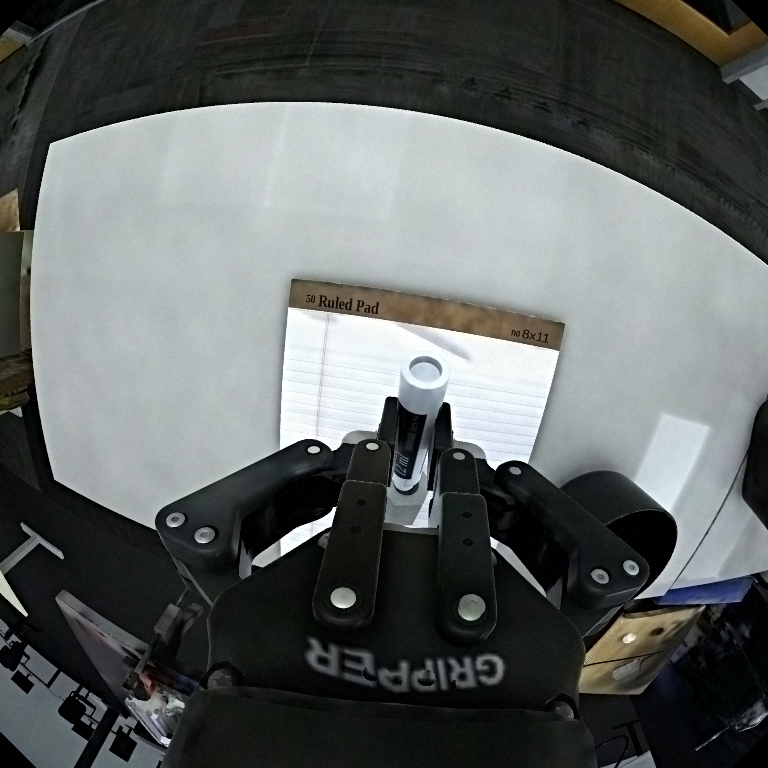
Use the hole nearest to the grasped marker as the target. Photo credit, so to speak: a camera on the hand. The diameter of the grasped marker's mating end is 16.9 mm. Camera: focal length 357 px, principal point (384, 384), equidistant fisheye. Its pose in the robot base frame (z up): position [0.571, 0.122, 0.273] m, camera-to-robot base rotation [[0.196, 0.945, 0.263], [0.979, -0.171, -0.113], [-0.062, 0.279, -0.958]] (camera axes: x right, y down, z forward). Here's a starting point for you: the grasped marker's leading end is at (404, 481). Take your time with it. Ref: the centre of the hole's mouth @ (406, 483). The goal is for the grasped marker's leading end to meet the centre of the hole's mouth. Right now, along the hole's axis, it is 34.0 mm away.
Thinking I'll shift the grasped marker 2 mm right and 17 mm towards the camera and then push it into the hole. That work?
No. That move goes the wrong way. Swing the grasped marker's tail end 2.7° right and 6.5° away from the camera, pivoting on its leading end. Move the grasped marker 2 mm right and 17 mm away from the camera. Then slide it straight in.
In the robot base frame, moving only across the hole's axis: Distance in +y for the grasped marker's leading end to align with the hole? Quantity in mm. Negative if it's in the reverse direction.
+8
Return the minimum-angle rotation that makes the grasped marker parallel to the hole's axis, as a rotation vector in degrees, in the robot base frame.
[-4, -5, -3]
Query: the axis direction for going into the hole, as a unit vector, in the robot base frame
[0.81, -0.30, -0.51]
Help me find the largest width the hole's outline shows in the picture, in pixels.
26 px
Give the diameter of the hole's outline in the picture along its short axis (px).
23 px
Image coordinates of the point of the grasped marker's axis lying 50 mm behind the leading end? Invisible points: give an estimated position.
(412, 442)
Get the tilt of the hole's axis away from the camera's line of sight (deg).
28.1°
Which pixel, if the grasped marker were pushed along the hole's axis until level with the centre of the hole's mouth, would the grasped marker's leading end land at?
(396, 503)
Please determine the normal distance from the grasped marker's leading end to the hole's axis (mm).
17 mm
